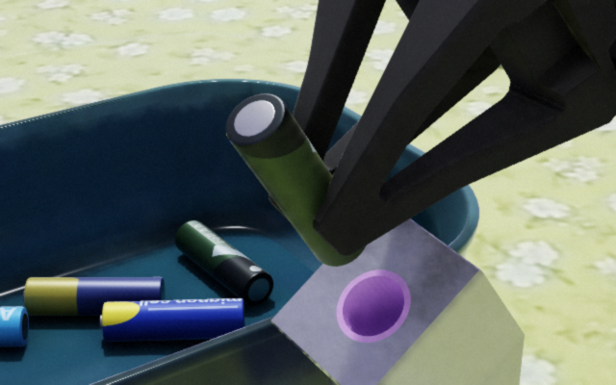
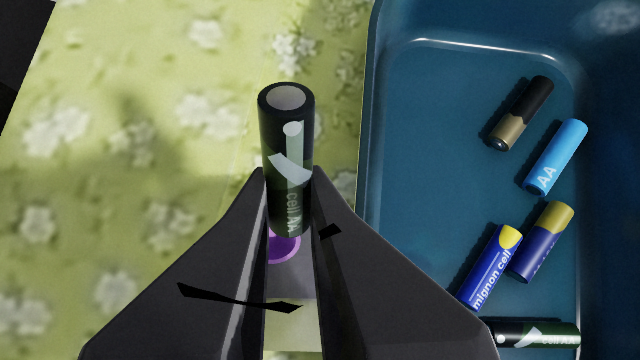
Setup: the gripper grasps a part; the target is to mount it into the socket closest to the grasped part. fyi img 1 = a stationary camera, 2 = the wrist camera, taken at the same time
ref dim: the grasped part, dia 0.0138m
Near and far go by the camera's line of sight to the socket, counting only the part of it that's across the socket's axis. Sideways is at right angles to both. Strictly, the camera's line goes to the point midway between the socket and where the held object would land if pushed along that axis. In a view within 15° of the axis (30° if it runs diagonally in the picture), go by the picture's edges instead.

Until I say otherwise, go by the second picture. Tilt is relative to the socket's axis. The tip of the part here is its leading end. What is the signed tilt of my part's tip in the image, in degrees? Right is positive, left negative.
-1.5°
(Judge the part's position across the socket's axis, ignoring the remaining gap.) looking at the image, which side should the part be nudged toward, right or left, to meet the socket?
left
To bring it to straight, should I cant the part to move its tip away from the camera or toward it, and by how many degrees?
Tip toward the camera, 3.9°
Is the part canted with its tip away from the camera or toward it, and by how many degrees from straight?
Tip away from the camera, 3.9°
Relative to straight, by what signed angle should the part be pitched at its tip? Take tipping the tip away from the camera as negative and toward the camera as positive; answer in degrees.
+3.9°
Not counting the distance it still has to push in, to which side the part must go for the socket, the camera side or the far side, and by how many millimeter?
To the far side, 6 mm.
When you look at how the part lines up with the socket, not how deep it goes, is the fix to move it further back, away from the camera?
Yes
